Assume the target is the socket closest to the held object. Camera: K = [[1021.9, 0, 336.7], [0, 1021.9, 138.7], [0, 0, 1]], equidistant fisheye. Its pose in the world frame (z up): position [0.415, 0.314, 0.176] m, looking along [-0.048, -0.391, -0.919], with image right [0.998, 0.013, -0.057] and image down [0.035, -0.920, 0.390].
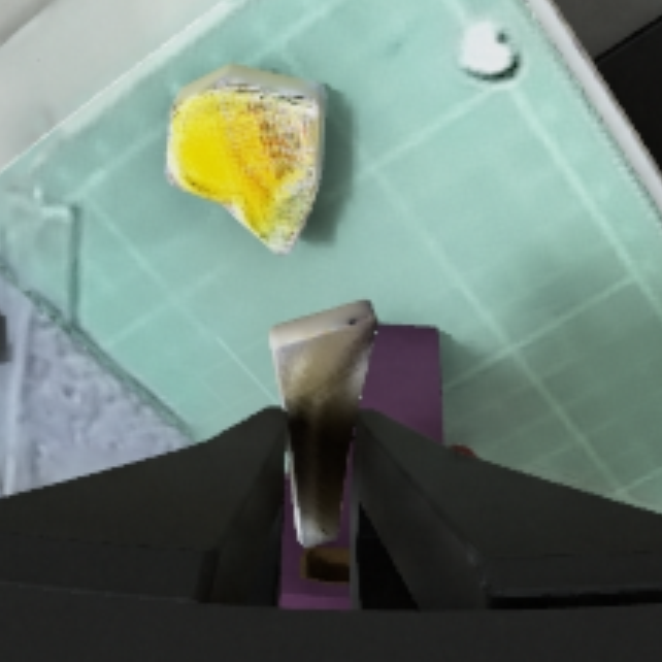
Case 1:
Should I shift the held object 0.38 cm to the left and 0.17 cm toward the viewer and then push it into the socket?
No. That move goes the wrong way. Tilt the held object's back end 7° away from the viewer, pivoting on its leading end. Roll it 18° clockwise, as seen from its back end. Move the held object 0.38 cm to the right and 0.17 cm toward the viewer. Then guide it straight in.
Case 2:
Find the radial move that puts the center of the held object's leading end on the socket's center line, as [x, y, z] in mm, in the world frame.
[3.8, -0.1, 1.6]
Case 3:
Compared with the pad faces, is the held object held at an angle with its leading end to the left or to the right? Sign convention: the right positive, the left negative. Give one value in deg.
+1
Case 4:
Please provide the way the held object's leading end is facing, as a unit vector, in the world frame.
[-0.03, -0.99, -0.12]
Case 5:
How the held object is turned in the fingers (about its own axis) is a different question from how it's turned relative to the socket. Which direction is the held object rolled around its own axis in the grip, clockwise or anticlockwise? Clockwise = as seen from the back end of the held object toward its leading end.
anticlockwise
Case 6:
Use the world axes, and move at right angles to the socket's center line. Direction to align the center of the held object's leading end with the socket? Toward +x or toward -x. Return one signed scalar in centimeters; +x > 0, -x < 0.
+0.38
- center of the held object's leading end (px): (316, 534)
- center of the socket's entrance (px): (340, 565)
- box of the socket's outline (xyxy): [303, 548, 376, 583]
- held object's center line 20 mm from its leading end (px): (320, 444)
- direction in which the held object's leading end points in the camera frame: [-0.04, 0.86, 0.50]
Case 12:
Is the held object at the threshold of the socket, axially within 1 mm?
no
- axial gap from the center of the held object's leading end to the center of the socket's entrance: 0.47 cm
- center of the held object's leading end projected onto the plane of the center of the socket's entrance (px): (315, 556)
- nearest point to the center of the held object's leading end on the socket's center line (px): (342, 544)
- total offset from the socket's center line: 0.41 cm
